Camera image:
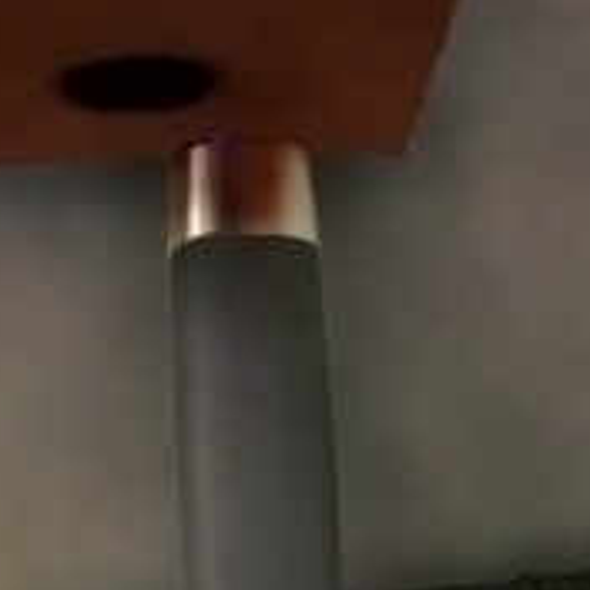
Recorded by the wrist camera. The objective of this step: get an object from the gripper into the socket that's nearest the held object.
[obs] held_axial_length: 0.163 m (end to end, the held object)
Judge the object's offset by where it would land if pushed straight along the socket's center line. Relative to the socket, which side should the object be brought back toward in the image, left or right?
Left
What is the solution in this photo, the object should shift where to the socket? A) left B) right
A
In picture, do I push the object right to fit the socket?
No
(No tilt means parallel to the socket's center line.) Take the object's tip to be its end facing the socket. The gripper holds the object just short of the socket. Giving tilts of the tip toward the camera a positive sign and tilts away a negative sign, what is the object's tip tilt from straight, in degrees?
-8°
